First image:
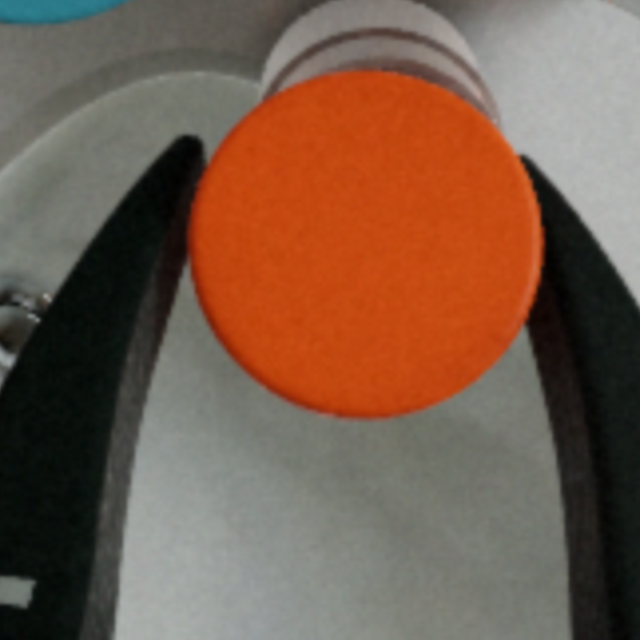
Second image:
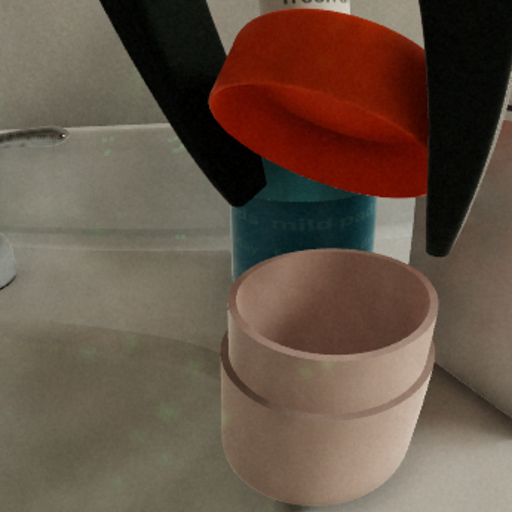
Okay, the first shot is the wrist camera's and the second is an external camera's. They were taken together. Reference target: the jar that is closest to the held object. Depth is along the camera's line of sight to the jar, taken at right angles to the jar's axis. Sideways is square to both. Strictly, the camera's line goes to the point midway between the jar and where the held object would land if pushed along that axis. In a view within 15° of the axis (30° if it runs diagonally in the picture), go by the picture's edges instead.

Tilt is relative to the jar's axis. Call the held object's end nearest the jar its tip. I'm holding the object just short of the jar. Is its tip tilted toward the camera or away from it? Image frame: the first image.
Away from the camera.
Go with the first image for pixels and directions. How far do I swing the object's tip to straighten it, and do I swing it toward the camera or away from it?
38°, toward the camera
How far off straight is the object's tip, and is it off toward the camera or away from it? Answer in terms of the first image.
38°, away from the camera
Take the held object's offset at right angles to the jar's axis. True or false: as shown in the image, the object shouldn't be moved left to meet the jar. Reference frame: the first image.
True
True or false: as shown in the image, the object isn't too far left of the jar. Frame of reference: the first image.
False
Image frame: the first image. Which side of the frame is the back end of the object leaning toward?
Right
